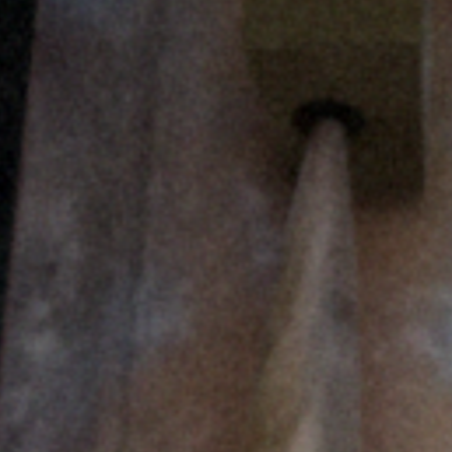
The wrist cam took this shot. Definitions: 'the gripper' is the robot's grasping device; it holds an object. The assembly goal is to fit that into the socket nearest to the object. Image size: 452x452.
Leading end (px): (328, 123)
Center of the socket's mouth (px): (328, 122)
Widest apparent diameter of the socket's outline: 76 px
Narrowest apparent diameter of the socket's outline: 44 px
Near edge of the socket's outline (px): (330, 99)
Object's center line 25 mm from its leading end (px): (321, 207)
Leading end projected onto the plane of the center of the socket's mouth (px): (329, 117)
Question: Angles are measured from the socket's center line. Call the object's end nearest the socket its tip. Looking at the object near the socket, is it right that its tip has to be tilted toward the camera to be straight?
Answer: Yes
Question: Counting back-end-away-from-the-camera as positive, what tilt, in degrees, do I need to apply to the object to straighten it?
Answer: 3 degrees
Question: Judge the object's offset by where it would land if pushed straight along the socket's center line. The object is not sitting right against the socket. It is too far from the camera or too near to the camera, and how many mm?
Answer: Too near to the camera, by 2.6 mm.
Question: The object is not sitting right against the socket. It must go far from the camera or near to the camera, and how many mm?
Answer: Far from the camera, by 2.6 mm.
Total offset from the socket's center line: 2.6 mm
